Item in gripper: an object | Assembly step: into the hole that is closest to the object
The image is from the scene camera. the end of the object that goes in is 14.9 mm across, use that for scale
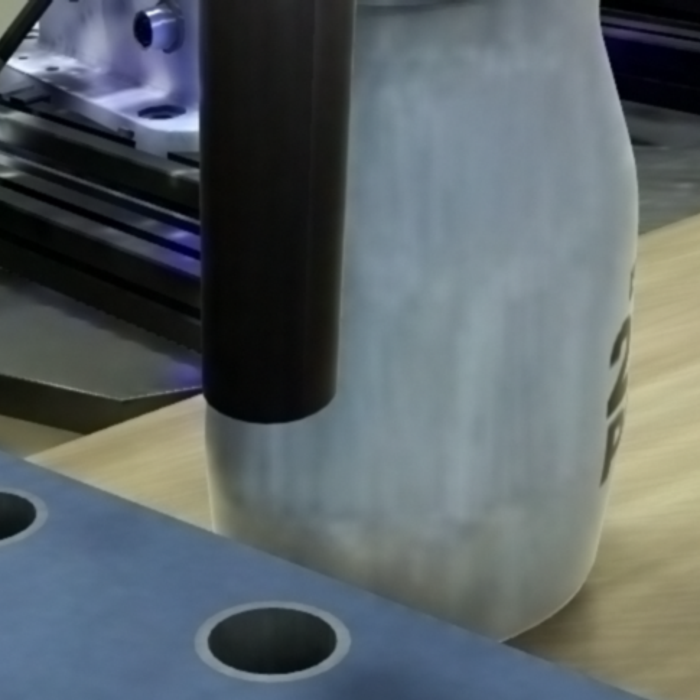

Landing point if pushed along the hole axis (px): (270, 640)
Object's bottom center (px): (269, 391)
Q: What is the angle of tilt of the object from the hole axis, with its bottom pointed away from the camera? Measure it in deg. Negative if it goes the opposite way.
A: 6.7
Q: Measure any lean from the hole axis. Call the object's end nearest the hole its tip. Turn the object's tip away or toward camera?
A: toward
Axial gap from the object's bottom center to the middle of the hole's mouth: 32.4 mm
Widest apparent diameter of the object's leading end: 136 px
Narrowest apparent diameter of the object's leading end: 69 px
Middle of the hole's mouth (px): (272, 640)
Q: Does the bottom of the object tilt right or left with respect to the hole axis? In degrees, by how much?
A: Left, 1.1°
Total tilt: 6.8°
